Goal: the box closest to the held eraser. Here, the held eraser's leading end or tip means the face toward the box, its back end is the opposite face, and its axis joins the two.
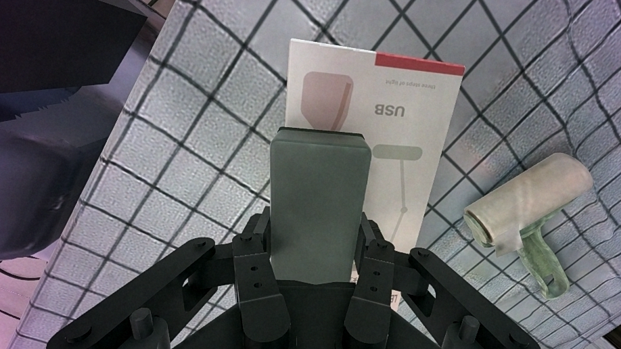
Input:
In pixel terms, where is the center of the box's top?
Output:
(355, 218)
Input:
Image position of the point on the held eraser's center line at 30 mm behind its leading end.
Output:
(314, 242)
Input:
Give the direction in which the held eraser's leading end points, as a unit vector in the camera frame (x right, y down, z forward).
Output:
[-0.05, -0.45, 0.89]
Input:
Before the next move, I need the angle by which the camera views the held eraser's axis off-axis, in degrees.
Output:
30.8°
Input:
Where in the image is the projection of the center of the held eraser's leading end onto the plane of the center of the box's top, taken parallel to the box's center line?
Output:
(314, 211)
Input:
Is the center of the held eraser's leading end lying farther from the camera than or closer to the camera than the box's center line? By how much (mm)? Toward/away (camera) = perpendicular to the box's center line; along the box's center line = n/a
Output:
Closer, 13.7 mm
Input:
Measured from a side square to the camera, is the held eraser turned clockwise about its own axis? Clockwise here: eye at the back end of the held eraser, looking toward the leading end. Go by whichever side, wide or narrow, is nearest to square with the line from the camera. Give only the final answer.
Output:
Yes
